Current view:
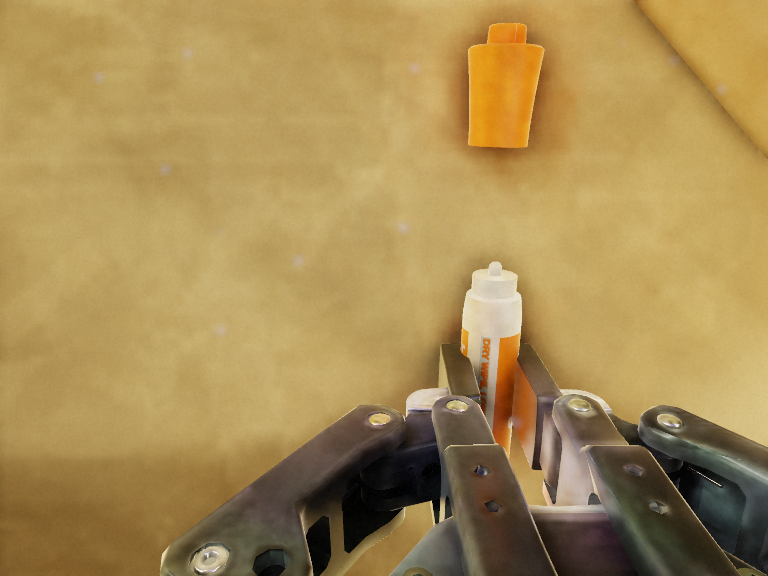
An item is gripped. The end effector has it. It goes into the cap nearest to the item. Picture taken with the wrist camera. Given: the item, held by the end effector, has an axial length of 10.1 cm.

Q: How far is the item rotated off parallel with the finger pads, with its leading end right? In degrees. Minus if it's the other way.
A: 0

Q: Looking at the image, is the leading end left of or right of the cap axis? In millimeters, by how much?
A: right, 2 mm

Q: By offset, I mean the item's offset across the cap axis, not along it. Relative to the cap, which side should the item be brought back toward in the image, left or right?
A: Left

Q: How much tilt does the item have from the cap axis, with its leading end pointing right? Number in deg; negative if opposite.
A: -1

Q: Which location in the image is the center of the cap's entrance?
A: x=497, y=145

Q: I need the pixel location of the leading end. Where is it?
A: x=495, y=261

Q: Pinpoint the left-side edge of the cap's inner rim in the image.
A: x=470, y=144

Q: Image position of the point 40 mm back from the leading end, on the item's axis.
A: x=486, y=386

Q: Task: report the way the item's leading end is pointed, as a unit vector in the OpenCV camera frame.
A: [0.01, -0.95, -0.31]

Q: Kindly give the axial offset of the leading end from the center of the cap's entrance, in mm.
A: 32 mm

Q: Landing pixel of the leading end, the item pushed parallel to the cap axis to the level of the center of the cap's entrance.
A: x=506, y=145
